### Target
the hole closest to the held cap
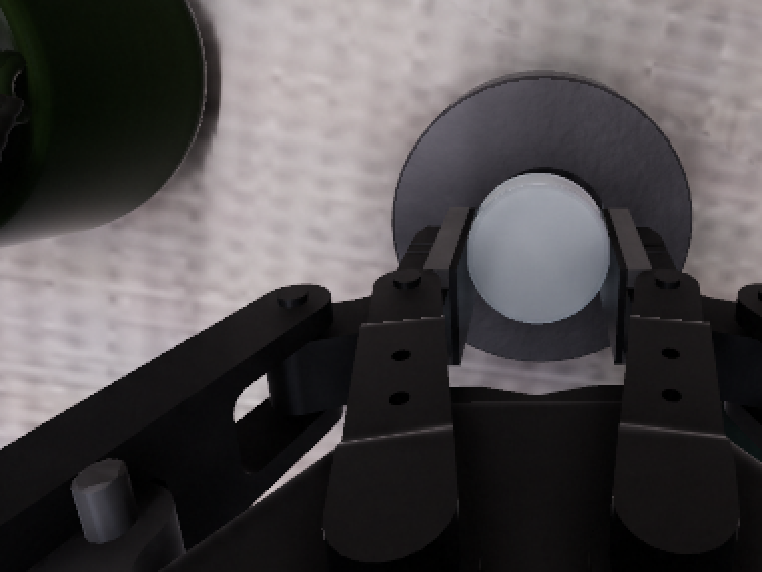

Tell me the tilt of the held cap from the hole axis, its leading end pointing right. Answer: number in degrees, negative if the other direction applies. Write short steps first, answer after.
Leading end at (539,238)
20 mm back along its center line: (538,252)
If it were straight, that would be at (539,268)
The difference has a component of 0.3 px left
At about 4.47 px/mm, that's 0.3 / 4.47 = 0.1 mm
Its tail end leans asin(0.1 / 20) = 0° that way
Answer: 0

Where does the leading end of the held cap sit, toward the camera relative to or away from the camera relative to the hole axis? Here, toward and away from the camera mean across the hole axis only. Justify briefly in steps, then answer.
Leading end at (539,238), hole at (544,227)
Gap along the axis ≈ 14.6 mm
Pushed straight in, it lands at (538,221)
Its miss has a component of 7.1 px toward the camera
Scale that way ≈ 3.4 px/mm
Offset = 7.1 / 3.4 = 2.1 mm
Answer: Toward

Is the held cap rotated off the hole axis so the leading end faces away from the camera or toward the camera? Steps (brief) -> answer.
If it were straight, the held cap would be seen about 20° from end-on
It's seen about 9° from end-on
Its tail end leans 20 - 9 = 11° toward the camera, so its leading end points away from the camera
Answer: Away

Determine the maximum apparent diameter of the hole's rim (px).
125 px

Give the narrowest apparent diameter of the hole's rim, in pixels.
118 px

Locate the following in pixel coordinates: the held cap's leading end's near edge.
(536,172)

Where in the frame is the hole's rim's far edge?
(547,285)

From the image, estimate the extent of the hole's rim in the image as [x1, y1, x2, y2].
[481, 167, 606, 286]

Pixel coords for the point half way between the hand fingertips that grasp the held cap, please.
(539,253)

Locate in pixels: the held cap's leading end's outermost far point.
(541,304)

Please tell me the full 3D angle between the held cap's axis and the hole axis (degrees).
11°
